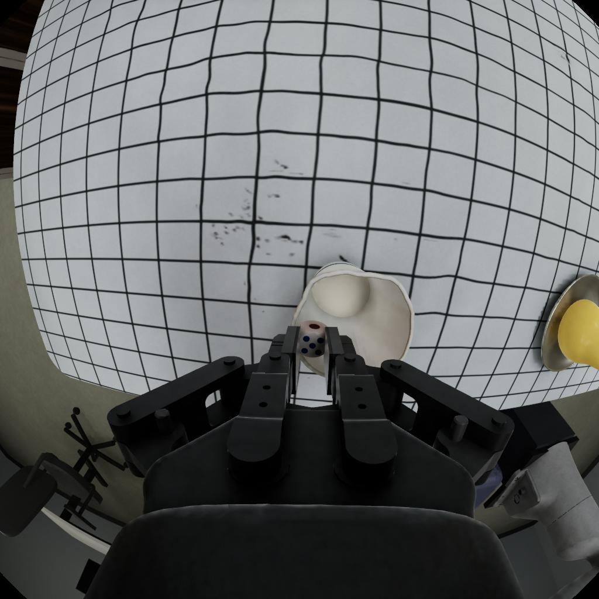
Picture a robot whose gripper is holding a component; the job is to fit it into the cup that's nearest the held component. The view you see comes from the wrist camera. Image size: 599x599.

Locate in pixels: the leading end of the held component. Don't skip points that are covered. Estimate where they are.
(312, 332)
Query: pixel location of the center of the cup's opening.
(356, 329)
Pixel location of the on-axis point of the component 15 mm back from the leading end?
(312, 344)
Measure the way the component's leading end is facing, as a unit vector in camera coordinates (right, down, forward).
[0.05, -0.37, 0.93]
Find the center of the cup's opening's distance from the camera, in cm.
16.9 cm
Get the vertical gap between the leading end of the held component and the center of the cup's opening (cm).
0.10 cm
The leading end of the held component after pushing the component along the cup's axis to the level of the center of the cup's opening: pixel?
(312, 331)
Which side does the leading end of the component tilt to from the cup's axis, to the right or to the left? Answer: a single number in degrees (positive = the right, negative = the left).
0
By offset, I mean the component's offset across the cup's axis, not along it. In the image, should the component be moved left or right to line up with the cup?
Right
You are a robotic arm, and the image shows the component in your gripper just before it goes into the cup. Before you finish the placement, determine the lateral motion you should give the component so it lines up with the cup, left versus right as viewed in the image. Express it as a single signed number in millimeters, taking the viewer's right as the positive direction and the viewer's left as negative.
+26.4 mm
